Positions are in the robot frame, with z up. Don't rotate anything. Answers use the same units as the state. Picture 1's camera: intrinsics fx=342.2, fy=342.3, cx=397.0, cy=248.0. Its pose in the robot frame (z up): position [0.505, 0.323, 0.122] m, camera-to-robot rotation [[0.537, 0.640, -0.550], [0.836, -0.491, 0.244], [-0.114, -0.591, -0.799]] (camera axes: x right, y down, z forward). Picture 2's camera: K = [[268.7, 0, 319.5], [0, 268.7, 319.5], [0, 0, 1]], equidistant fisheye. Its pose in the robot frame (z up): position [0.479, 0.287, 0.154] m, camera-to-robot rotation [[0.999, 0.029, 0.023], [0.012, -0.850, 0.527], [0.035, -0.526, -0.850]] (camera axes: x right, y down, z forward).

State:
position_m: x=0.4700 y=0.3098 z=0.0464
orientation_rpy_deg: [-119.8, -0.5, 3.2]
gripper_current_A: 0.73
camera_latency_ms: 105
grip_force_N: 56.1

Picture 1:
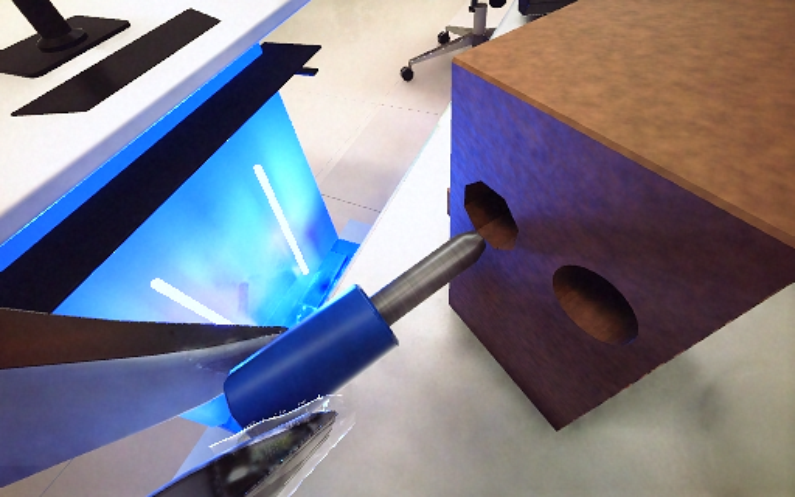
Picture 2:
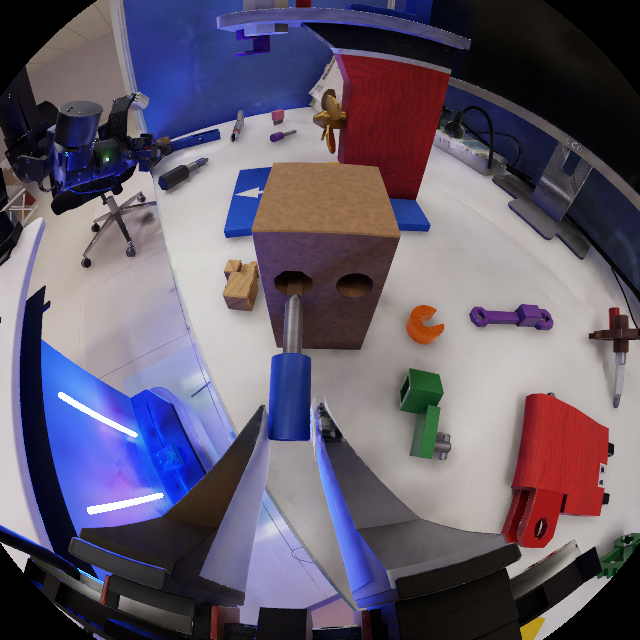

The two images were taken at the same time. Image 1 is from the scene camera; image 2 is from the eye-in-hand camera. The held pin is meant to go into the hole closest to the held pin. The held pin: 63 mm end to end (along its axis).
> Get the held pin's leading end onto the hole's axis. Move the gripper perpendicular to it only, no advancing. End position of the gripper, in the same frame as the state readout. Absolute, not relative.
x=0.4694 y=0.3098 z=0.0517
